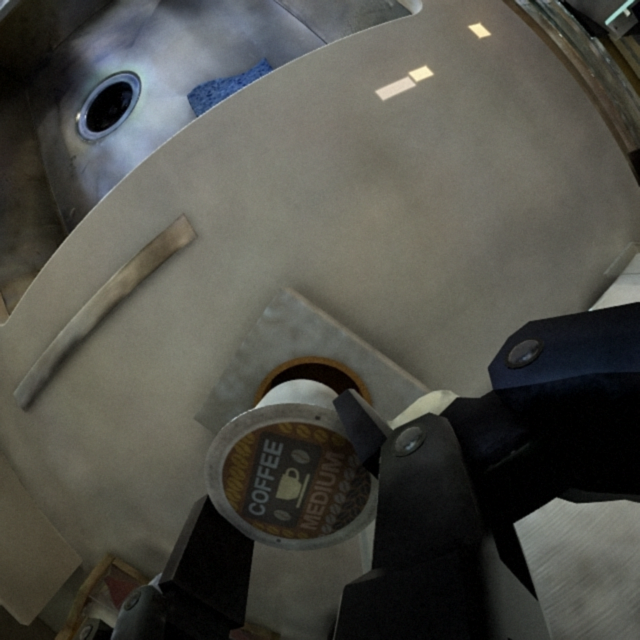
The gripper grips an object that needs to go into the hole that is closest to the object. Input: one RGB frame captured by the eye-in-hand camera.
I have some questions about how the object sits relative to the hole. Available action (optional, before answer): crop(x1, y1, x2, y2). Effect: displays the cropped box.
crop(200, 300, 420, 520)
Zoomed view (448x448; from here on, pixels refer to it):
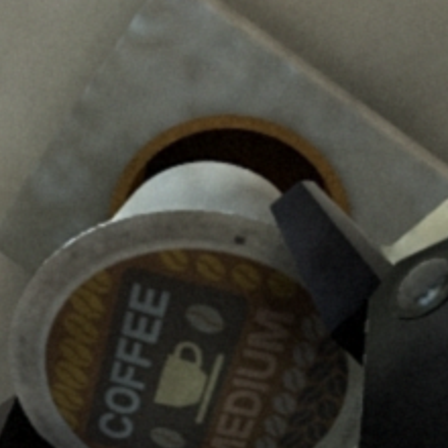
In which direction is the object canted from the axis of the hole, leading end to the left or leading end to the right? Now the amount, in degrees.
1 degree left
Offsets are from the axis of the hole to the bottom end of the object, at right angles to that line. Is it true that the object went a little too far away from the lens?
Yes
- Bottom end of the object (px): [209, 249]
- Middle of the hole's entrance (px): [229, 233]
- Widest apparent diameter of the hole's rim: 217 px
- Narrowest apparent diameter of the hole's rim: 197 px
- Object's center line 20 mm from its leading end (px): [203, 298]
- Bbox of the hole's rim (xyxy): [121, 128, 338, 326]
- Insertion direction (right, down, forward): [0.02, -0.09, 1.00]
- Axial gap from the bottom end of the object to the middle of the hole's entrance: 3 mm
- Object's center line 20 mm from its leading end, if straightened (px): [200, 296]
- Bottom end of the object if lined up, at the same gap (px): [228, 239]
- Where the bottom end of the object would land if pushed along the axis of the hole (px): [210, 243]
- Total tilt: 2 degrees
